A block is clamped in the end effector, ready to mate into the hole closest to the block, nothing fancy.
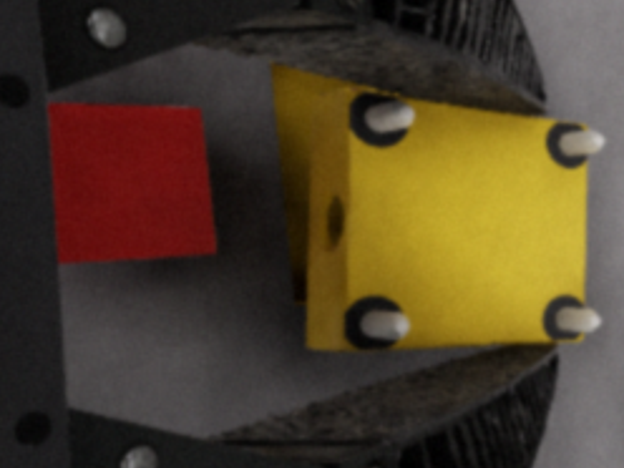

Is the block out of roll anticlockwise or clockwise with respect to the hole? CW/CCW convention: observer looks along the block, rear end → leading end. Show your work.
Across its leading end, its midline runs from (432, 340) to (437, 117)
Matched to the hole, that would run from (445, 339) to (424, 115)
So it's rolled about 6° clockwise
So: Clockwise
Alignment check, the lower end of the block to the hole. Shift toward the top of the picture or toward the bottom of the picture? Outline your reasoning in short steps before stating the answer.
Leading end at (434, 228), hole at (414, 181)
Gap along the axis ≈ 8.8 mm
Pushed straight in, it lands at (416, 229)
Its miss has a component of 48.2 px toward the bottom of the picture
Scale that way ≈ 4.8 px/mm
Offset = 48.2 / 4.8 = 10.0 mm
So: Up
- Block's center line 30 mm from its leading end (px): (508, 225)
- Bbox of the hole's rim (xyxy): [267, 55, 533, 308]
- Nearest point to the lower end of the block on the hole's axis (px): (432, 179)
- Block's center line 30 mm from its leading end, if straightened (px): (506, 227)
